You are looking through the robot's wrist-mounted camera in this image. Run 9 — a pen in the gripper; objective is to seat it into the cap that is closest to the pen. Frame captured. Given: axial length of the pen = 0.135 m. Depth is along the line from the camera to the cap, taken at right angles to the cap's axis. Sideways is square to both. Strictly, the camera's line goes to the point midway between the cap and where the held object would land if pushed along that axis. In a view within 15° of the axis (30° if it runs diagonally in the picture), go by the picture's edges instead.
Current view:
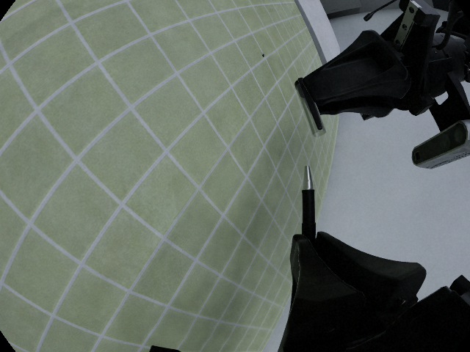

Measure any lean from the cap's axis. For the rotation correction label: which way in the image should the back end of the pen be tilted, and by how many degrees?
Right, 11°
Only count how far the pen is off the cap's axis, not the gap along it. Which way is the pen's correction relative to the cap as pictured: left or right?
Right
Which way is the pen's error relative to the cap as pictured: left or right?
Left
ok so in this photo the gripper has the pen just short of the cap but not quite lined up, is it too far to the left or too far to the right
too far to the left
